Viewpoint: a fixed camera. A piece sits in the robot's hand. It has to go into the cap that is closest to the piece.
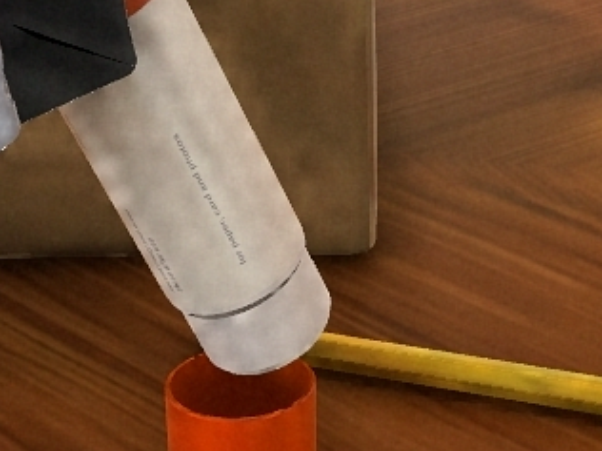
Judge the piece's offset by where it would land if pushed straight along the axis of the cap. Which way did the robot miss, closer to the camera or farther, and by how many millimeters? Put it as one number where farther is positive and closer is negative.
+2.0 mm
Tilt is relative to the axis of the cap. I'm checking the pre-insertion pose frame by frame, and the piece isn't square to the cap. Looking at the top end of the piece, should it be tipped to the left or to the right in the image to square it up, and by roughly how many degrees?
To the right, about 21.3°
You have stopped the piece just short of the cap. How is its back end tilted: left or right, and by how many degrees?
Left, 21.3°
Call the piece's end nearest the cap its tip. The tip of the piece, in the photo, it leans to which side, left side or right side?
right
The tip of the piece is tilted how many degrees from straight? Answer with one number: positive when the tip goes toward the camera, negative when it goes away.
-10.3°
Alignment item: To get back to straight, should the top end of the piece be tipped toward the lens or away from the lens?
The top end should be tipped 10.3° away from the lens.
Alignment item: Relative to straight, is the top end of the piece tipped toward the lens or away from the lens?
The top end is tipped 10.3° toward the lens.
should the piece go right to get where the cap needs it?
no
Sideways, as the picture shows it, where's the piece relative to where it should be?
Too far right
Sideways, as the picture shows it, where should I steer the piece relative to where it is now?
Further left
